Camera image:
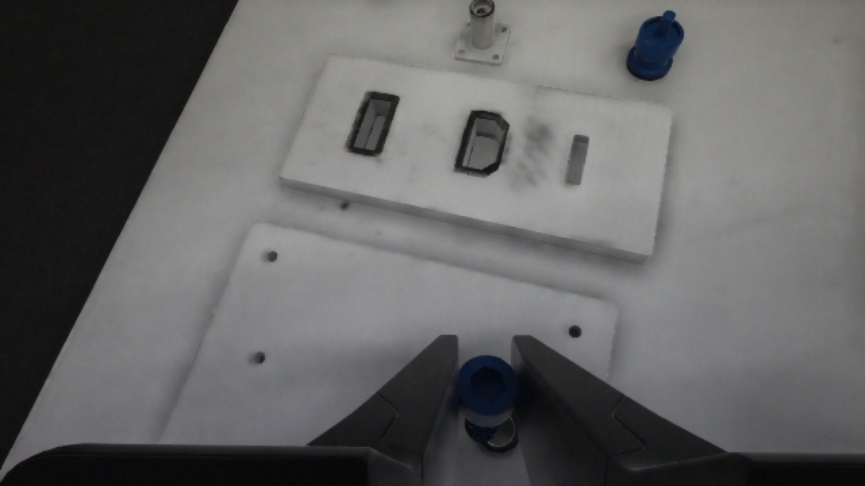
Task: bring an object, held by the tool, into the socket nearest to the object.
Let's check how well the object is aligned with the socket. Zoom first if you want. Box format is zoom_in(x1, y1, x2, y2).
zoom_in(410, 346, 550, 486)
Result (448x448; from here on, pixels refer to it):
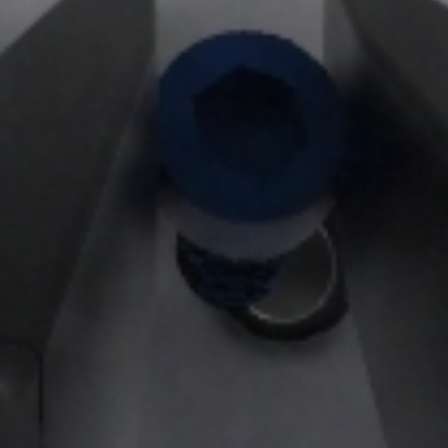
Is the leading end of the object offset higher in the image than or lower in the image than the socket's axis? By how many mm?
Higher, 0.6 mm
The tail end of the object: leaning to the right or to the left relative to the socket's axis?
Right
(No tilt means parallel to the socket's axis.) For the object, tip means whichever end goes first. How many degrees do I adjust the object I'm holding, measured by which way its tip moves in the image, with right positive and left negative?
4°
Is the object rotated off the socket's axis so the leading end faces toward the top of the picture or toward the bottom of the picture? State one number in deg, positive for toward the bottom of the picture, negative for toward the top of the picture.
17
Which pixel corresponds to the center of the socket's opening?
(281, 263)
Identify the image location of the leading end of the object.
(228, 255)
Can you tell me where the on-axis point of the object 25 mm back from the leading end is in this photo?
(246, 139)
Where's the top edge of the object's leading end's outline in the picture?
(225, 202)
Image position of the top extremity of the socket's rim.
(278, 205)
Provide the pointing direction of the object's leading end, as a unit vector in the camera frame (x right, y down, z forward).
[0.03, 0.60, 0.80]
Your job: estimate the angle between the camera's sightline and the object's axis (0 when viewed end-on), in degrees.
17°
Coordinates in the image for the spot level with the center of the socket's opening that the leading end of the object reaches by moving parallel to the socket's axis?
(229, 255)
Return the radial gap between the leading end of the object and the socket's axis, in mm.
4.2 mm
